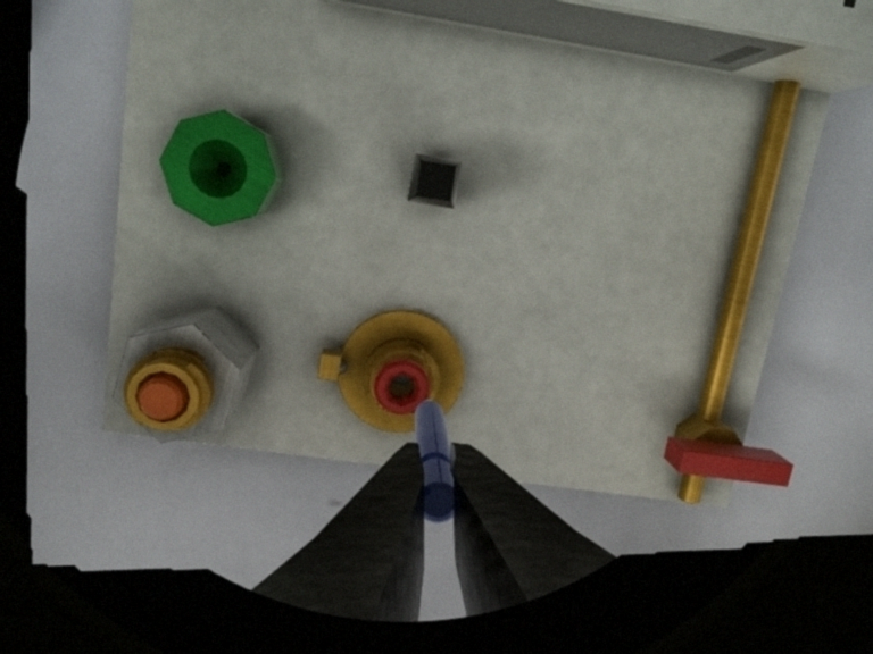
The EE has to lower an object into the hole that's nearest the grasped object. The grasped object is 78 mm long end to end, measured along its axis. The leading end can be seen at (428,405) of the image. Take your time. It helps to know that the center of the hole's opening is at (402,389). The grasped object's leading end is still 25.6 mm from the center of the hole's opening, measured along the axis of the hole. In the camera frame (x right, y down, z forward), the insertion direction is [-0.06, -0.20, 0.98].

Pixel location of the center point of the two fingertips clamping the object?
(437,477)

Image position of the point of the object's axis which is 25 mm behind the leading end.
(430,428)

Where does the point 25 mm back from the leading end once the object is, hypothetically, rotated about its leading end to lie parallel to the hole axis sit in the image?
(433,435)

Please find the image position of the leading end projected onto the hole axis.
(403,414)

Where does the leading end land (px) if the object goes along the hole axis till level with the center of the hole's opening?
(424,380)

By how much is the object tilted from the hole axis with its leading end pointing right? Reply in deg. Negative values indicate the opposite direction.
1

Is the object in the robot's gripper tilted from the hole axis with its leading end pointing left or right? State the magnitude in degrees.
right, 1°

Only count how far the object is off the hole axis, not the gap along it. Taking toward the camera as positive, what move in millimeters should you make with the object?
-2.0 mm

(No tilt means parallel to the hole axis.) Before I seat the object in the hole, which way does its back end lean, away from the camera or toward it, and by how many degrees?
Toward the camera, by 5 degrees.

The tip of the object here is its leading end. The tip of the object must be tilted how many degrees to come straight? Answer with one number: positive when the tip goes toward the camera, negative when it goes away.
+5°
